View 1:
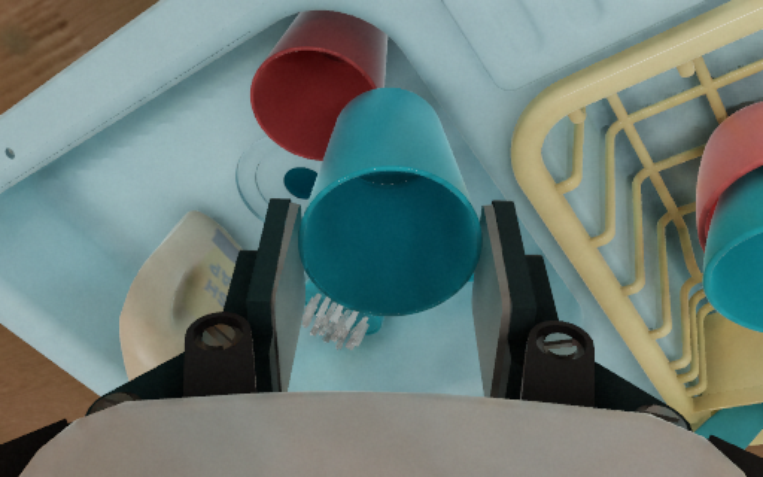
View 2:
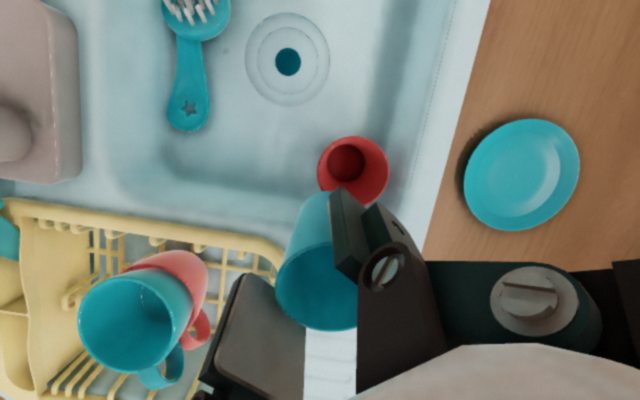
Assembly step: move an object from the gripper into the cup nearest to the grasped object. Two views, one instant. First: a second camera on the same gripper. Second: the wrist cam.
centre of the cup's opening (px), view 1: (315, 107)
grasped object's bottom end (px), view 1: (388, 138)
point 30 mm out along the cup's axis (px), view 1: (294, 167)
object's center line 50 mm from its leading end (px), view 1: (389, 238)
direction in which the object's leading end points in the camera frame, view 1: [0.00, -0.57, 0.82]
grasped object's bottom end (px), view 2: (328, 217)
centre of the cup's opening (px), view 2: (353, 173)
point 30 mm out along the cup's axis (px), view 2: (359, 182)
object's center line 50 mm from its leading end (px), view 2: (332, 284)
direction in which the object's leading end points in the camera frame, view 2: [0.00, -0.43, 0.90]
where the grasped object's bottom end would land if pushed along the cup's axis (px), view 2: (327, 208)
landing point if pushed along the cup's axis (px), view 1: (396, 102)

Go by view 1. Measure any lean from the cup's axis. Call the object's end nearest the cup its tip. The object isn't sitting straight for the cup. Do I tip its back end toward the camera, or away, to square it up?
Away

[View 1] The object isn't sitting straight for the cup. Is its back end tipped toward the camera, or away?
Toward

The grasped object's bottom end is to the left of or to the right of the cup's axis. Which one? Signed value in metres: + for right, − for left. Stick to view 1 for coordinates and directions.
0.0230

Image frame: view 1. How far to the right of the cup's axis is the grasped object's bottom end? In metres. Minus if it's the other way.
0.0230

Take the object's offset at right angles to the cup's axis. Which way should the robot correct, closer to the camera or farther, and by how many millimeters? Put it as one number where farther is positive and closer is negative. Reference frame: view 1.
+10.6 mm

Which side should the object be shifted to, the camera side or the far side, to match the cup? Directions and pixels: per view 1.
The far side, 10.6 mm.

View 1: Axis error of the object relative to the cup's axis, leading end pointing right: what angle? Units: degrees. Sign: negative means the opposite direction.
-5.4

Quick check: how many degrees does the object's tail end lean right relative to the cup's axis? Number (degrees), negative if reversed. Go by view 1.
5.4

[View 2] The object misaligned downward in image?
Yes

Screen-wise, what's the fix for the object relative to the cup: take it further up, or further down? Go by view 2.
Take it further up on the screen.
